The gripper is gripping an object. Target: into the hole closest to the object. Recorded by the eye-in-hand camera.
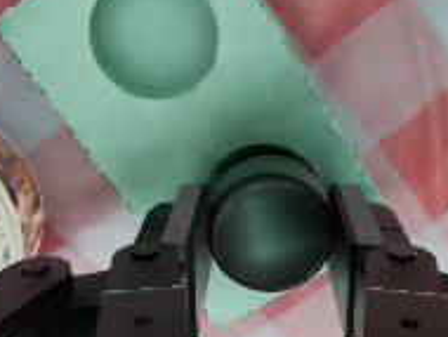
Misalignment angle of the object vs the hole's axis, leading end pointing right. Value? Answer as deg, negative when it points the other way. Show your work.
Leading end at (269, 212)
10 mm back along its center line: (270, 225)
If it were straight, that would be at (270, 229)
The difference has a component of 0.1 px right
At about 4.2 px/mm, that's 0.1 / 4.2 = 0.0 mm
Its rear end leans asin(0.0 / 10) = 0° that way
Answer: 0

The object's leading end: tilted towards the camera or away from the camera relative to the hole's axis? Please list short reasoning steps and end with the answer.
If it were straight, the object would be seen about 24° from end-on
It's seen about 19° from end-on
Its rear end leans 24 - 19 = 5° towards the camera, so its leading end points away from the camera
Answer: Away

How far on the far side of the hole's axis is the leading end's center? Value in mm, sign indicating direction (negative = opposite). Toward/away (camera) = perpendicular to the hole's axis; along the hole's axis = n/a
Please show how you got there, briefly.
Leading end at (269, 212), hole at (263, 200)
Gap along the axis ≈ 3.0 mm
Pushed straight in, it lands at (269, 207)
Its miss has a component of 6.8 px away from the camera
Scale that way ≈ 3.58 px/mm
Offset = 6.8 / 3.58 = 1.9 mm
Answer: 1.9

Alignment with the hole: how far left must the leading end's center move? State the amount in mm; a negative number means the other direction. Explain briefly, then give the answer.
Leading end at (269, 212), hole at (263, 200)
Gap along the axis ≈ 3.0 mm
Pushed straight in, it lands at (269, 207)
Its miss has a component of 6.5 px right
Scale that way ≈ 3.9 px/mm
Offset = 6.5 / 3.9 = 1.7 mm
Answer: 1.7

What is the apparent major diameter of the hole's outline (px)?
119 px

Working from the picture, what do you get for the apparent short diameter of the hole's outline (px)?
109 px

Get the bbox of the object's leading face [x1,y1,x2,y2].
[211, 155, 328, 266]

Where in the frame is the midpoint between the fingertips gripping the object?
(269, 231)

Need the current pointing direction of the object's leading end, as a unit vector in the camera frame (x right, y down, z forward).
[0.05, -0.30, 0.95]

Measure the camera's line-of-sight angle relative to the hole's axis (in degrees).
23°

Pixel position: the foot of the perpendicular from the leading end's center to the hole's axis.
(263, 205)
